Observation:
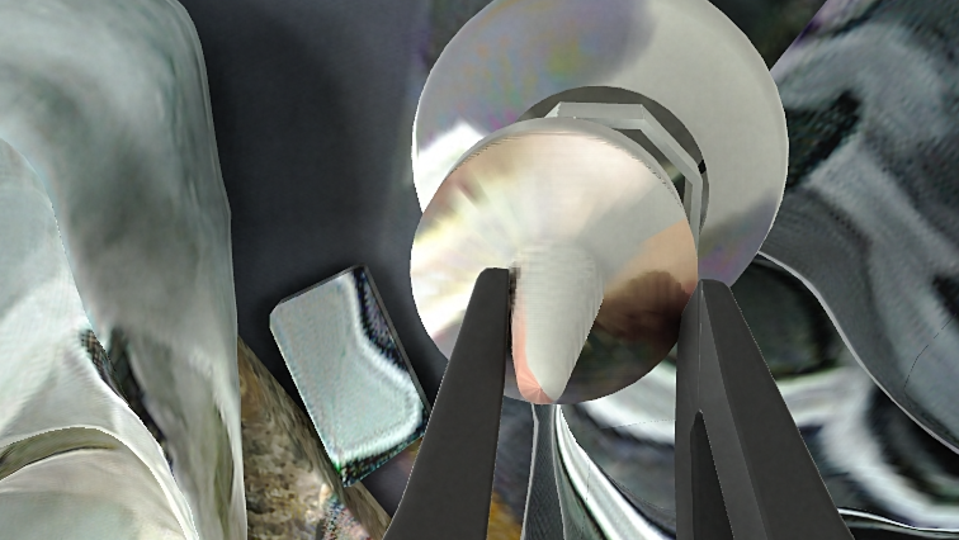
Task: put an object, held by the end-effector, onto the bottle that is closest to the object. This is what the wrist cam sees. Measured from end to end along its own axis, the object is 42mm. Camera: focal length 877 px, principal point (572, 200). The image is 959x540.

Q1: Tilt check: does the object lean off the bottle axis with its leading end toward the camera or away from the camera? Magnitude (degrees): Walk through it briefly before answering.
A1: If it were straight, the object would be seen about 21° from end-on
It's seen about 20° from end-on
Its tail end leans 21 - 20 = 1° toward the camera, so its leading end points away from the camera
So: Away, 1°
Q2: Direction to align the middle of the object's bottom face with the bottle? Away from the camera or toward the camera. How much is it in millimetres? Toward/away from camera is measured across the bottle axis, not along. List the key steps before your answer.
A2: Leading end at (557, 243), bottle at (597, 218)
Gap along the axis ≈ 1.8 mm
Pushed straight on, it lands at (558, 238)
Its miss has a component of 22.9 px away from the camera
Scale that way ≈ 6.51 px/mm
Offset = 22.9 / 6.51 = 3.5 mm
So: Toward, 3.5 mm
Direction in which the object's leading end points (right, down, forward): [0.02, -0.29, 0.96]
